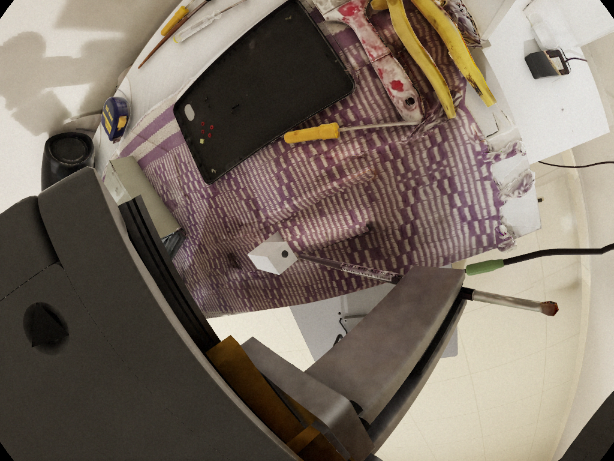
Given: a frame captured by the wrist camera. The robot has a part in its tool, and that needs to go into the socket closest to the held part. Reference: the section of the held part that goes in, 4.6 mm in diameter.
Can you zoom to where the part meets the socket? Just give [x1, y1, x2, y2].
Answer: [260, 200, 360, 300]
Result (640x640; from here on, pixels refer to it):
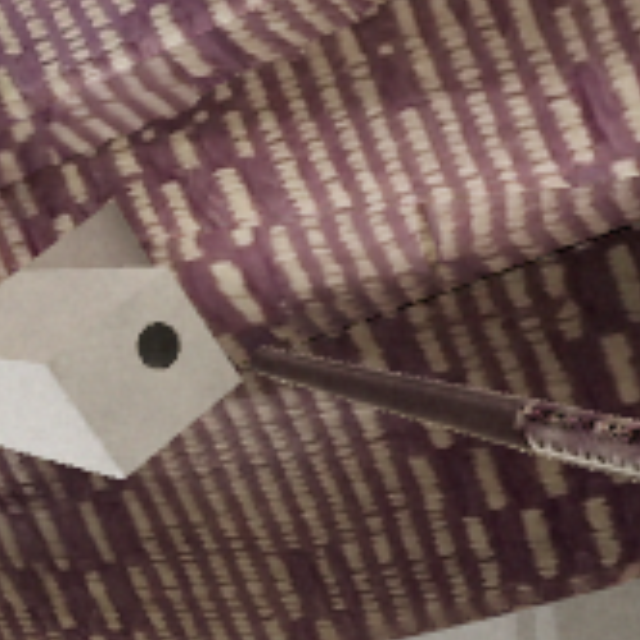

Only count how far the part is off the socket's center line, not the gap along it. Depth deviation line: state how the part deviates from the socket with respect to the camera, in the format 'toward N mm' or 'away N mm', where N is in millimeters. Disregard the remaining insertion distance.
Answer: away 8.4 mm

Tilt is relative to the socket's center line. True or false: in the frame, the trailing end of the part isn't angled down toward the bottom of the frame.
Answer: False

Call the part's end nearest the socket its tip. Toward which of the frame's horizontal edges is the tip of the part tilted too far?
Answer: Toward the top edge

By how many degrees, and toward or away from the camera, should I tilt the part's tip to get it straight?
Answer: 4 degrees, away from the camera.

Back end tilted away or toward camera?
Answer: away
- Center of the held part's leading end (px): (256, 359)
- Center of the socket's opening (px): (158, 345)
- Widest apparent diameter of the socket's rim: 43 px
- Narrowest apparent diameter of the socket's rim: 40 px
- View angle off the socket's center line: 24°
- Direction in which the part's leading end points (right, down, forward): [-0.53, -0.04, 0.85]
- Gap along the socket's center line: 10.8 mm
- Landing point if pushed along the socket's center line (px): (217, 356)
